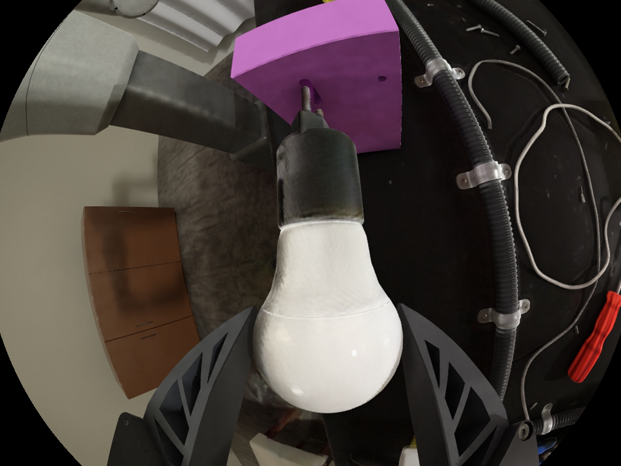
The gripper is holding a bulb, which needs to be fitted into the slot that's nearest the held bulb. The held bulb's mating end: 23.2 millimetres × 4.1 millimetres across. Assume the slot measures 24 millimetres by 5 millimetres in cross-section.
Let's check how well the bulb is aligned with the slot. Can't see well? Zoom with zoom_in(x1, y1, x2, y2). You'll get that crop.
zoom_in(200, 50, 430, 280)
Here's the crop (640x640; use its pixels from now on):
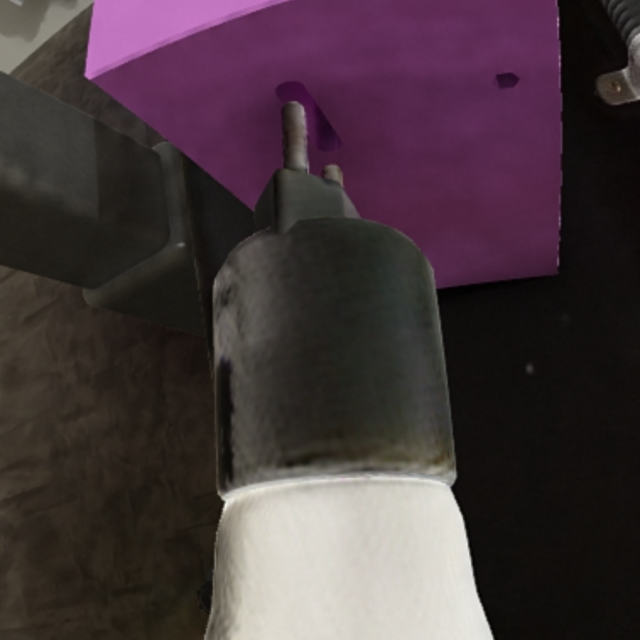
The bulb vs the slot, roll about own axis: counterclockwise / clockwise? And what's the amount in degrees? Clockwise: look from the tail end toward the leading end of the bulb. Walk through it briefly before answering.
Across its leading end, its midline runs from [302, 142] to [323, 137]
Matched to the slot, that would run from [302, 142] to [323, 136]
So it's rolled about 0°
=> 0 degrees
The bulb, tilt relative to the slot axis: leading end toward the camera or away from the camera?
away
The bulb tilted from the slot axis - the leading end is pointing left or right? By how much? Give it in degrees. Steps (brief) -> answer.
Leading end at [312, 139]
50 mm back along its center line: [333, 407]
If it were straight, that would be at [336, 417]
The difference has a component of 2.1 px left
At about 6.69 px/mm, that's 2.1 / 6.69 = 0.3 mm
Its tail end leans asin(0.3 / 50) = 0° that way
=> 0 degrees
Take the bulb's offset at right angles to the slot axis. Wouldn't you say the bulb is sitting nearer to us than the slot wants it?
No
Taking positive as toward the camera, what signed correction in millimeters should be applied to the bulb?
+2.8 mm
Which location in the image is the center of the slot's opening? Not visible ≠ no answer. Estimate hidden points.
[311, 119]
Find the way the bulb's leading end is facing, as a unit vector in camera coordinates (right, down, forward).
[-0.06, -0.99, 0.13]
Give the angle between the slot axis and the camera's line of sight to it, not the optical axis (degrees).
55 degrees
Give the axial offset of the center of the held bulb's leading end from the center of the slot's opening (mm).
2.7 mm
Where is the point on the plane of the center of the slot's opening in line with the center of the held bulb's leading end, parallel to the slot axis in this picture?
[311, 127]
